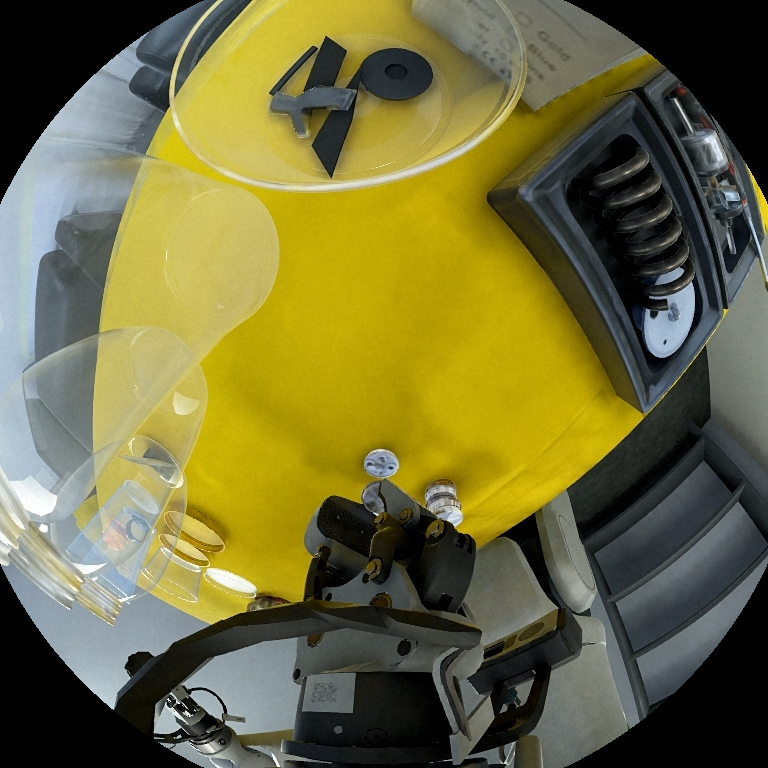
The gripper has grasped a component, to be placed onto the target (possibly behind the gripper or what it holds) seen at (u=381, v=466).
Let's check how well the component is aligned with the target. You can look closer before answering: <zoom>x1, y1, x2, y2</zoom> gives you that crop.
<zoom>340, 440, 440, 540</zoom>
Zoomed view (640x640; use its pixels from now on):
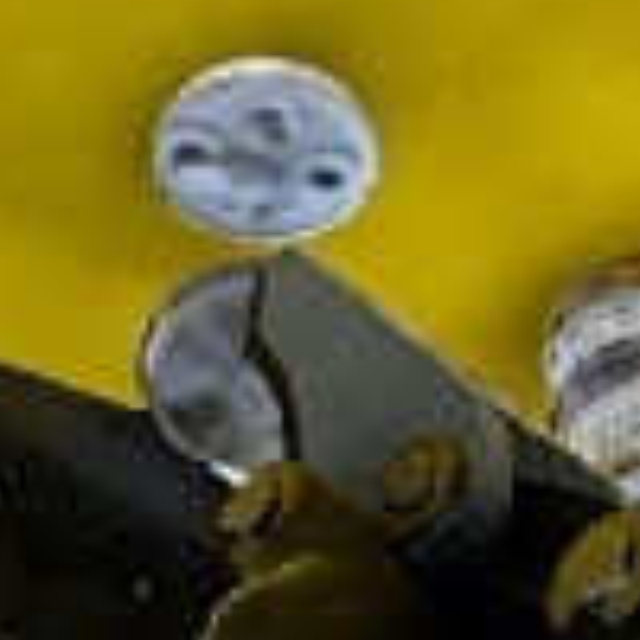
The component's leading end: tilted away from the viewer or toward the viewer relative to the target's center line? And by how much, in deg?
10° away
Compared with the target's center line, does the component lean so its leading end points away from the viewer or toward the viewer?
away
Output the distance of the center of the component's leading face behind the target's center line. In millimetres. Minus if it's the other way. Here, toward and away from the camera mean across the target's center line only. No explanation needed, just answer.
-1.5
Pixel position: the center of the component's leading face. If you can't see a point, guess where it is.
(262, 352)
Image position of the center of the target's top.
(264, 169)
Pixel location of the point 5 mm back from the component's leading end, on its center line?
(263, 383)
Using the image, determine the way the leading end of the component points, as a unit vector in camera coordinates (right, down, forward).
[-0.02, -0.31, 0.95]
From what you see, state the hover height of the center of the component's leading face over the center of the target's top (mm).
29.0
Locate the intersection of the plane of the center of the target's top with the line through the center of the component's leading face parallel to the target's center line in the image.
(264, 159)
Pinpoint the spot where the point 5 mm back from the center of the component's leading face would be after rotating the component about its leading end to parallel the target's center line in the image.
(262, 389)
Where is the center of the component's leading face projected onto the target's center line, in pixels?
(262, 361)
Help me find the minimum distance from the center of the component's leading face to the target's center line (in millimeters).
1.5
